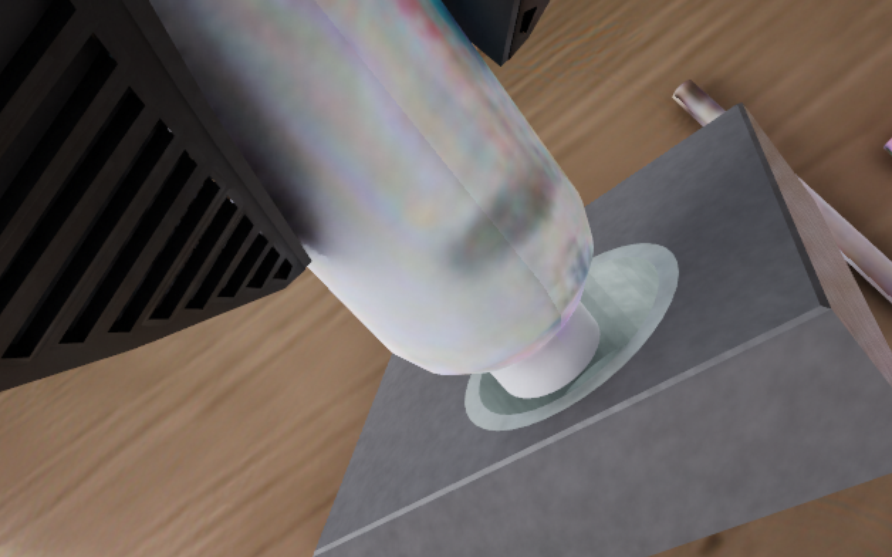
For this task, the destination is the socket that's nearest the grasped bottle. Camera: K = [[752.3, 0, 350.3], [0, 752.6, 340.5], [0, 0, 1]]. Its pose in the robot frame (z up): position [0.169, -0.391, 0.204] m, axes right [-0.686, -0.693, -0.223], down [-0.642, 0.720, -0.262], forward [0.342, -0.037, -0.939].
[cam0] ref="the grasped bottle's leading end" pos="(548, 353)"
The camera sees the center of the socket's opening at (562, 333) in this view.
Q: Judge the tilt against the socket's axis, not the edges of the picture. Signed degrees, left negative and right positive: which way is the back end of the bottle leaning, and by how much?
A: +2°
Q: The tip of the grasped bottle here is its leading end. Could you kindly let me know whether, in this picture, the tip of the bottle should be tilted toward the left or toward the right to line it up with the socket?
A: The tip should be tilted toward the right.
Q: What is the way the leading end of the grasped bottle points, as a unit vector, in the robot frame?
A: [-0.70, 0.00, -0.71]
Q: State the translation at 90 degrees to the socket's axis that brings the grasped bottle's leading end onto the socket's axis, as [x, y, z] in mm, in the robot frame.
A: [4.9, -5.6, -7.1]
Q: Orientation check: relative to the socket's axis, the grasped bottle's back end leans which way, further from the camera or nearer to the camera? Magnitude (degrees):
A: Nearer, 10 degrees
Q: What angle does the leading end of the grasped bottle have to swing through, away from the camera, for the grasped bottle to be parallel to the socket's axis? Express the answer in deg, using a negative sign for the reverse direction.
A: -10
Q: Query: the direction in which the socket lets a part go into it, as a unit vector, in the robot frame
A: [-0.82, 0.00, -0.57]
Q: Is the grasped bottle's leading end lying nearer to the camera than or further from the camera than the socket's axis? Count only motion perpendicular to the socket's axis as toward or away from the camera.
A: Nearer
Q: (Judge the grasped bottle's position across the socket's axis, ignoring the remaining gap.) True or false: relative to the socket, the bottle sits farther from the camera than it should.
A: False
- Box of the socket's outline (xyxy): [479, 257, 658, 414]
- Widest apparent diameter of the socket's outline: 219 px
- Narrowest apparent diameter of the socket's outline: 93 px
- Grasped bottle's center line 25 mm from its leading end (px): (442, 228)
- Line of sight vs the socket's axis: 65 degrees
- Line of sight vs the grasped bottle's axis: 54 degrees
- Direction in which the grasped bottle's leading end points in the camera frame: [0.64, 0.64, 0.43]
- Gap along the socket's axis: 3.5 mm
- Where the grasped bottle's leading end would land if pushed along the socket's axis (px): (564, 370)
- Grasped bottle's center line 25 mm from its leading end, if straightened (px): (429, 225)
